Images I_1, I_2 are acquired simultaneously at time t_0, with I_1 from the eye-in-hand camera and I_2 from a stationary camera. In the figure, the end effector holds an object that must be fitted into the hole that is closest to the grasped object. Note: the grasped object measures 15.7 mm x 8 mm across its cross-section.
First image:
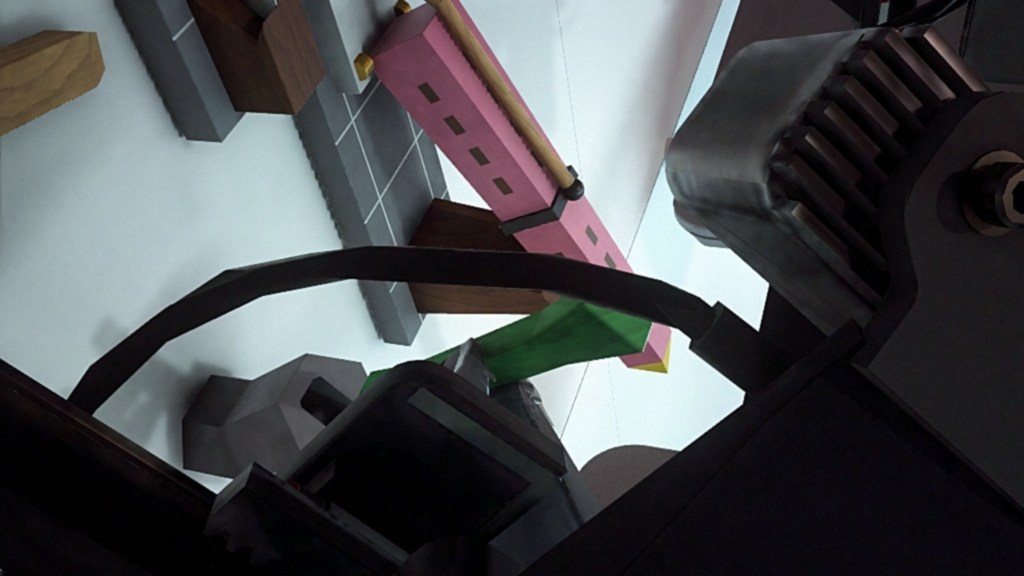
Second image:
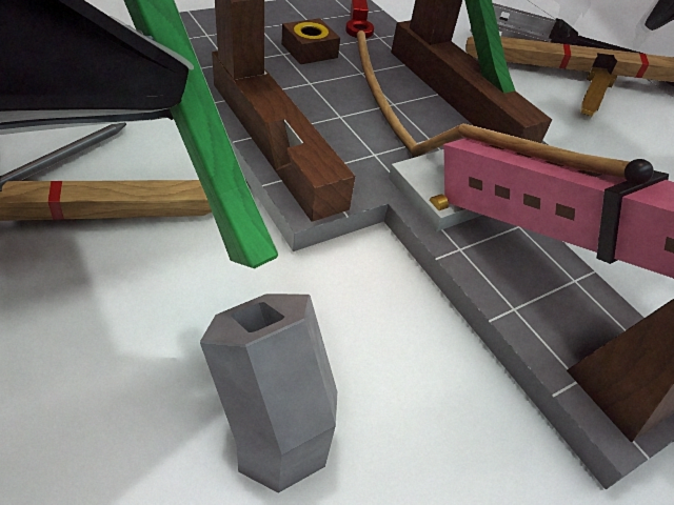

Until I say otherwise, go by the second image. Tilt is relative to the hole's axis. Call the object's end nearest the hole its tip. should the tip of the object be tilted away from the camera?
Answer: yes
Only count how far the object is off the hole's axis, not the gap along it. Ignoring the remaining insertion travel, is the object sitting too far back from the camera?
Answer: No.
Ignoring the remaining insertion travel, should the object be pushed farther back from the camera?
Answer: Yes.
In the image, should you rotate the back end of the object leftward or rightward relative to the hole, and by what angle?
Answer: Rightward, 5°
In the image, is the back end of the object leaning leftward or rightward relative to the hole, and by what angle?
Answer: Leftward, 5°
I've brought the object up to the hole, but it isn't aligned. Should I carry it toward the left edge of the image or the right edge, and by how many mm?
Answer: The left edge, 3.8 mm
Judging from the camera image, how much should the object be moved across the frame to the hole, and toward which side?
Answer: 3.8 mm toward the left
